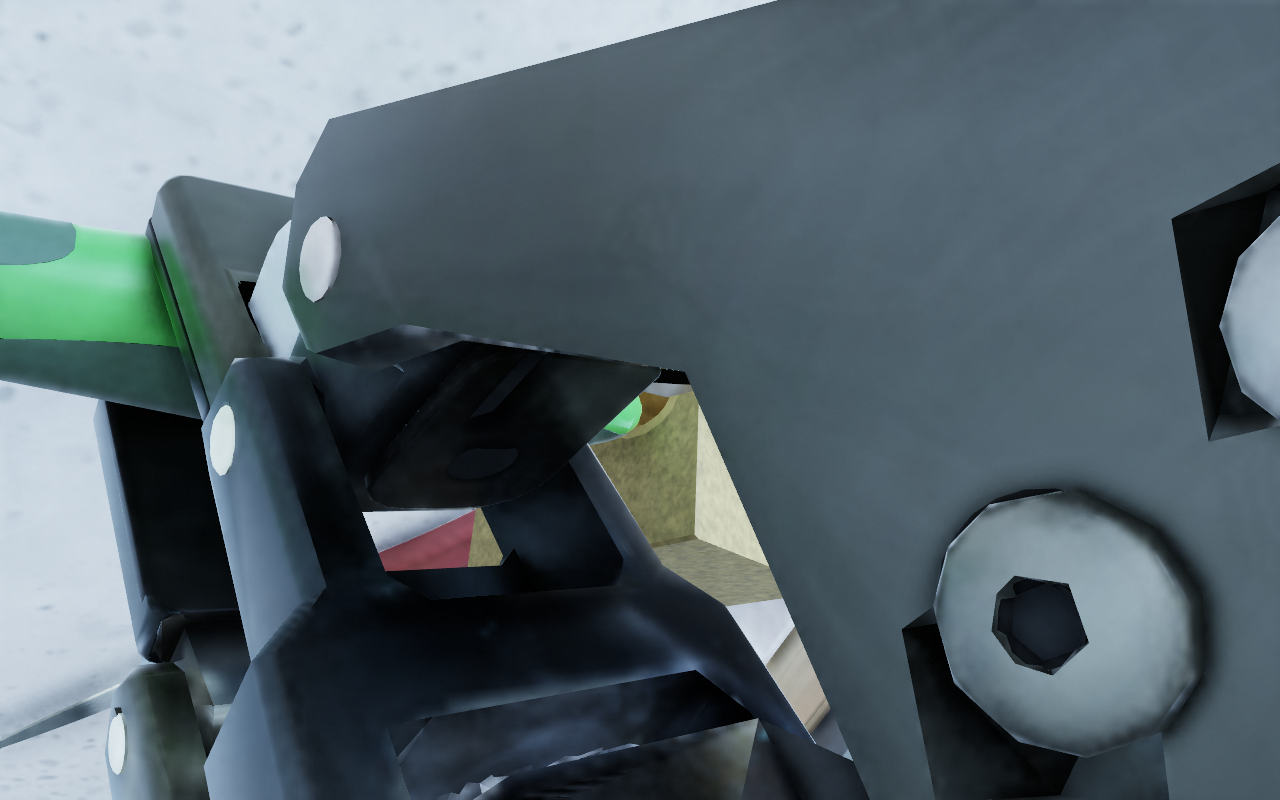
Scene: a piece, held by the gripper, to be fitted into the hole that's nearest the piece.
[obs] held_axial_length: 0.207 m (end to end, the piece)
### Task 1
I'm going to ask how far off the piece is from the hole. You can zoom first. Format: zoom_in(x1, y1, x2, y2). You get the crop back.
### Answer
zoom_in(520, 280, 810, 570)
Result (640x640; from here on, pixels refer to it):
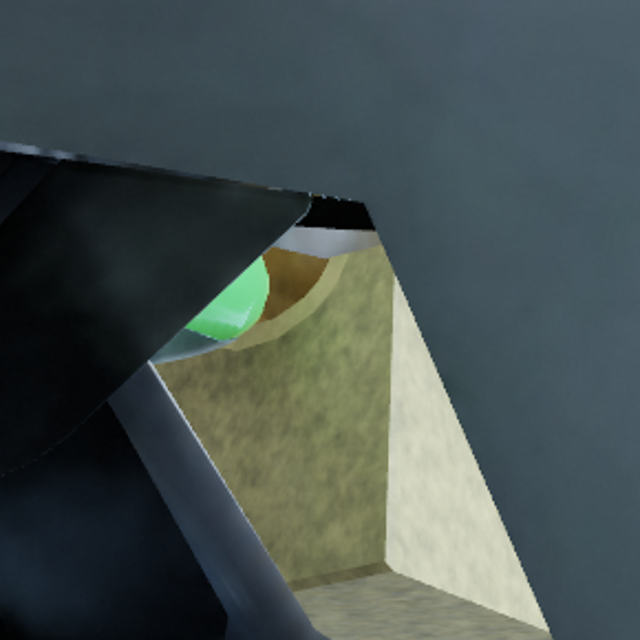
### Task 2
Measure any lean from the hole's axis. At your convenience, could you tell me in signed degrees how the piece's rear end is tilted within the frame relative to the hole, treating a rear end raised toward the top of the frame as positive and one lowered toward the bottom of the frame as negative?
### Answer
-12°
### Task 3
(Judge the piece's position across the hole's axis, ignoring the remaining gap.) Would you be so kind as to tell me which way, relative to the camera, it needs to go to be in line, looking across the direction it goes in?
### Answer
Away from the camera
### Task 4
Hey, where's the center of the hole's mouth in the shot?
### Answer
[268, 227]
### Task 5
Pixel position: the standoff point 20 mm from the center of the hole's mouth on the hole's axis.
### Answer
[68, 121]
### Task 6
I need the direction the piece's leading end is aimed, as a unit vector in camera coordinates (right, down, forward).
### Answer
[0.74, 0.14, 0.66]
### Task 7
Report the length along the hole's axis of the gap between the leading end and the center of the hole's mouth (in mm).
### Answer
3 mm
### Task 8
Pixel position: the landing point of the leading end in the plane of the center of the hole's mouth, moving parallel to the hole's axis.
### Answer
[284, 305]
